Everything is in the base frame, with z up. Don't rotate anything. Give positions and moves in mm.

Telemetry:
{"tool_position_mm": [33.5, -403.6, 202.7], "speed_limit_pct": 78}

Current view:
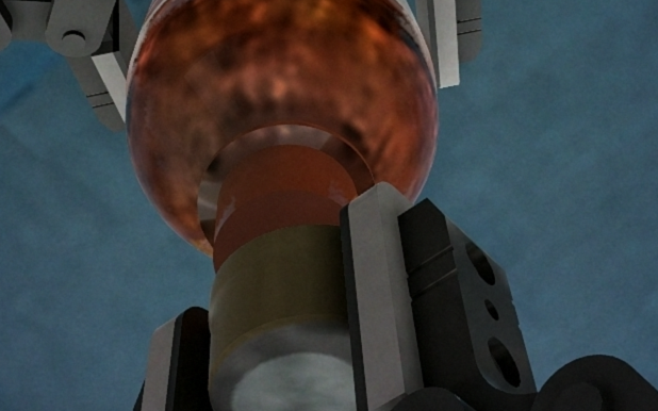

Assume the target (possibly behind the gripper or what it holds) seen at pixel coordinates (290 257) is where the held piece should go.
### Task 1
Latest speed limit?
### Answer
78%
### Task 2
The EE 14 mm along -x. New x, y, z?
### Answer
[19.5, -403.6, 202.7]
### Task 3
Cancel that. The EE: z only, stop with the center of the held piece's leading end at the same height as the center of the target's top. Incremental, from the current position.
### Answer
[0.0, 0.0, -15.1]
